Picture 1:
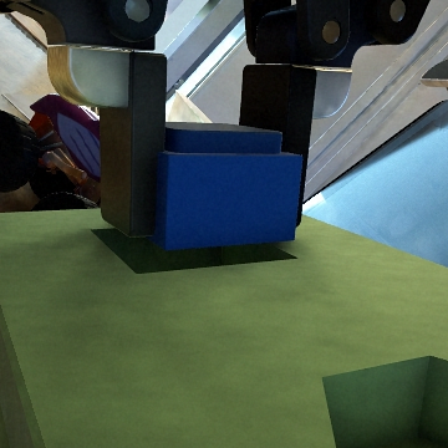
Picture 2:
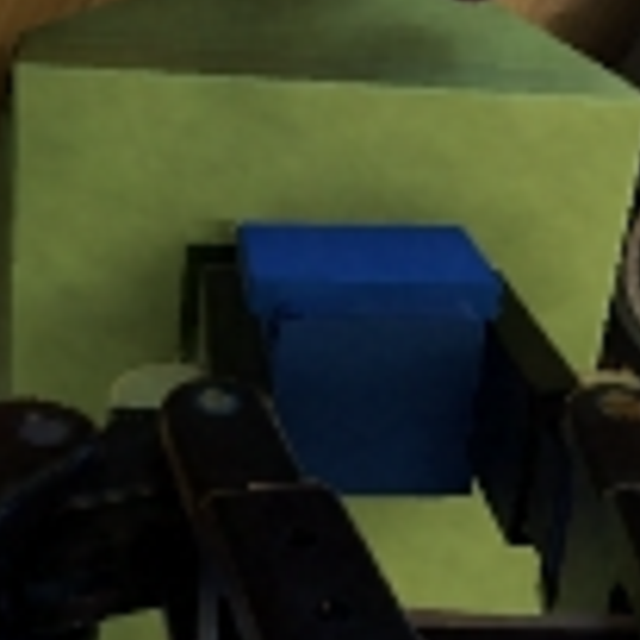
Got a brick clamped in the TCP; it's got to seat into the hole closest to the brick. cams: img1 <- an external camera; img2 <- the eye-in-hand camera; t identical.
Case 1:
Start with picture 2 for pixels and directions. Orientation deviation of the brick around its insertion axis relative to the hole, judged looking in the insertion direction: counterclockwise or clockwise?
counterclockwise

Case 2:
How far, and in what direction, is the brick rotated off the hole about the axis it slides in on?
2 degrees counterclockwise

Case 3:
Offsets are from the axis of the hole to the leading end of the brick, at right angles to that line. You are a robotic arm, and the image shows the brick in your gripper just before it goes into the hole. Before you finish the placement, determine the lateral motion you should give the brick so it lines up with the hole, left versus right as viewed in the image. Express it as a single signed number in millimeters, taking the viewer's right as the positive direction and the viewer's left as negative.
-8.1 mm

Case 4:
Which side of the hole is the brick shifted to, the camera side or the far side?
The camera side, 4.1 mm.
